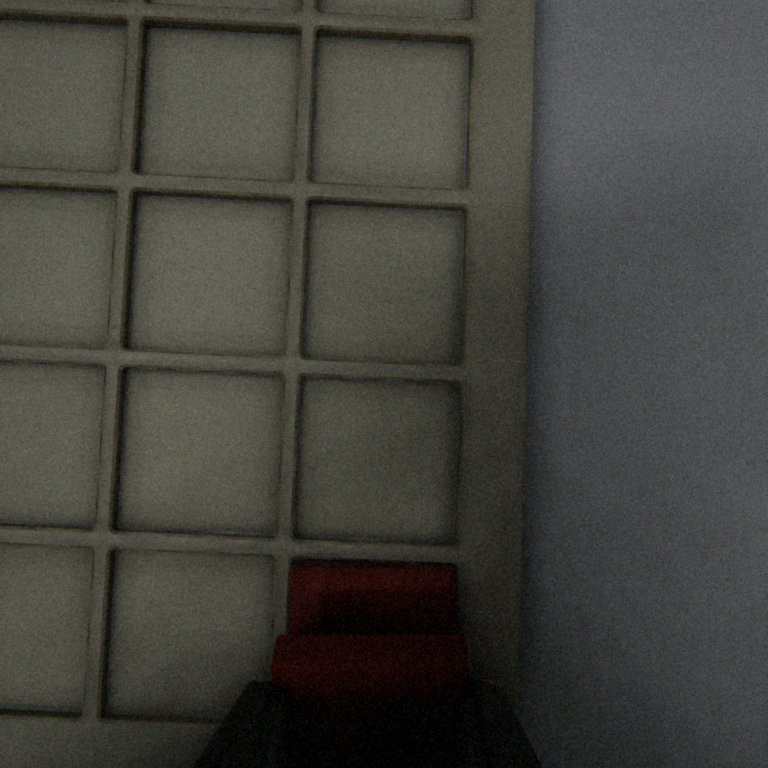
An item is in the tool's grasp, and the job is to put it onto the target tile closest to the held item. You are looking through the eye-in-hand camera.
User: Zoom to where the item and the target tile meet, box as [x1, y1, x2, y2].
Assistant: [190, 428, 530, 768]
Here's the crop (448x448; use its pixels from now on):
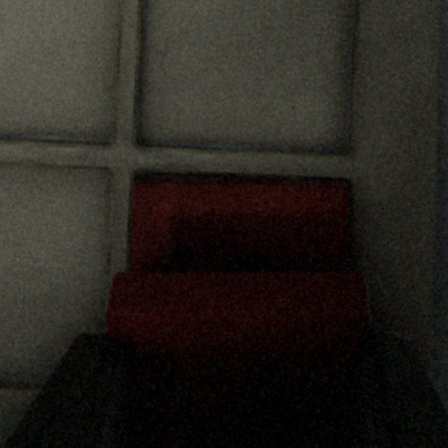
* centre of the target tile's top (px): (238, 294)
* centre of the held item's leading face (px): (241, 355)
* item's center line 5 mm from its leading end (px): (240, 398)
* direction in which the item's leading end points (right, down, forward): [0.01, -0.48, 0.88]
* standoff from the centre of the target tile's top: 9 mm
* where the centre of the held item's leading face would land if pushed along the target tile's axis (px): (241, 326)
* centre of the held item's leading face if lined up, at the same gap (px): (238, 320)
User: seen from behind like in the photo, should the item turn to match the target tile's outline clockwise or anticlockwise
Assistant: clockwise
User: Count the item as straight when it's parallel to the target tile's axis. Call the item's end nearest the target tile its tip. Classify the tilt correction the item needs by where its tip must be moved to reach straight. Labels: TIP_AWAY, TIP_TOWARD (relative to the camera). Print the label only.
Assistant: TIP_AWAY
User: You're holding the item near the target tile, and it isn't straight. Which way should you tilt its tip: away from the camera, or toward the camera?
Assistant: away
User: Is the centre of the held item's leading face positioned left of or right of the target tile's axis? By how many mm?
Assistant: 0 mm
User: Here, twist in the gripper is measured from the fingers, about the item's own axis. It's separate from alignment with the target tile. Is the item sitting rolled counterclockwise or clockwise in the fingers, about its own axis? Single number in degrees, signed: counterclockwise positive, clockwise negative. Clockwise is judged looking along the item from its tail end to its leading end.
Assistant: 2
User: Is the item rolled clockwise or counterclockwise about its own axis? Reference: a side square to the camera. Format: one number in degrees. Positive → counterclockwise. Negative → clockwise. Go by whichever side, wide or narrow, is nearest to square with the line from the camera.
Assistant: 2
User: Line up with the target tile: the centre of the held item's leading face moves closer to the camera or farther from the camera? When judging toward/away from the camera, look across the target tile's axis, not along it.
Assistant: closer
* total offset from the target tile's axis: 4 mm
